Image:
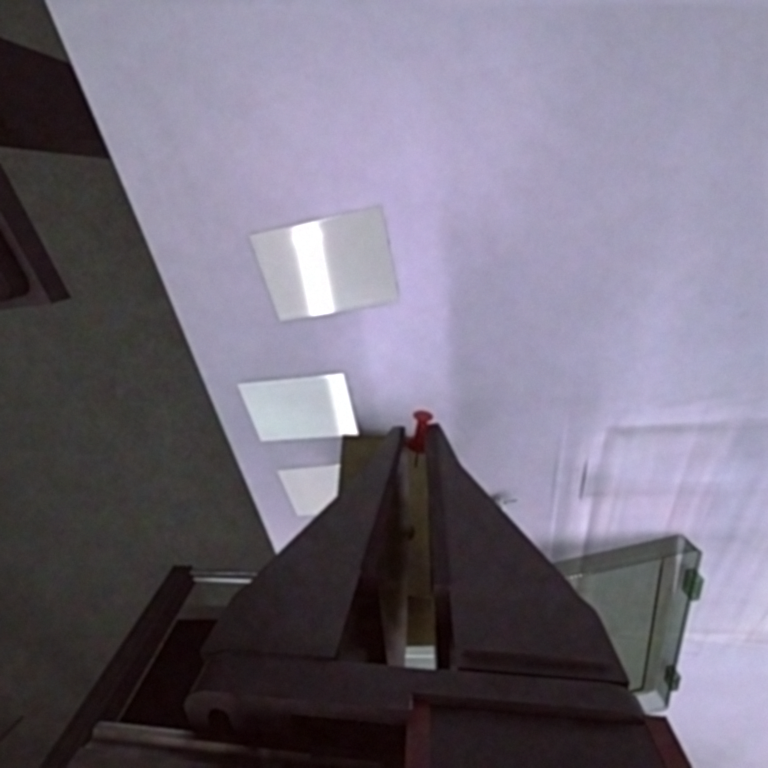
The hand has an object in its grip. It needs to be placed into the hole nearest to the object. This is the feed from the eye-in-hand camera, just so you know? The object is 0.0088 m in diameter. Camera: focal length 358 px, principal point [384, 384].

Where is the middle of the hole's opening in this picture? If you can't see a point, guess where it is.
[401, 530]
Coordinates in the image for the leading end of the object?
[415, 468]
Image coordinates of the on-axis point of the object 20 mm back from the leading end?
[422, 420]
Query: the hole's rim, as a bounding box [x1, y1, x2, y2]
[387, 519, 415, 542]
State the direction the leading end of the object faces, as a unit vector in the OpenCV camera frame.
[-0.08, 0.91, 0.40]
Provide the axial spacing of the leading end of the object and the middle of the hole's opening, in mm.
35 mm
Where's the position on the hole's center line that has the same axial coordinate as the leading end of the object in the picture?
[410, 465]
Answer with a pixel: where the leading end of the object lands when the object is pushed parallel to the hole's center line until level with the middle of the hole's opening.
[405, 534]
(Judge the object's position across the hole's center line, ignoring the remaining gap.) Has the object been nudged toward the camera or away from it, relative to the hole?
Toward it
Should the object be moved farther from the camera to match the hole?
Yes
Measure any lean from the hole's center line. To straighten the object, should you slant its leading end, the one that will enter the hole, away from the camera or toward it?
away
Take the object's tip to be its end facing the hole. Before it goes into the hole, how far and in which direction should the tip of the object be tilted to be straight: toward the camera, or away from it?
4.8° away from the camera
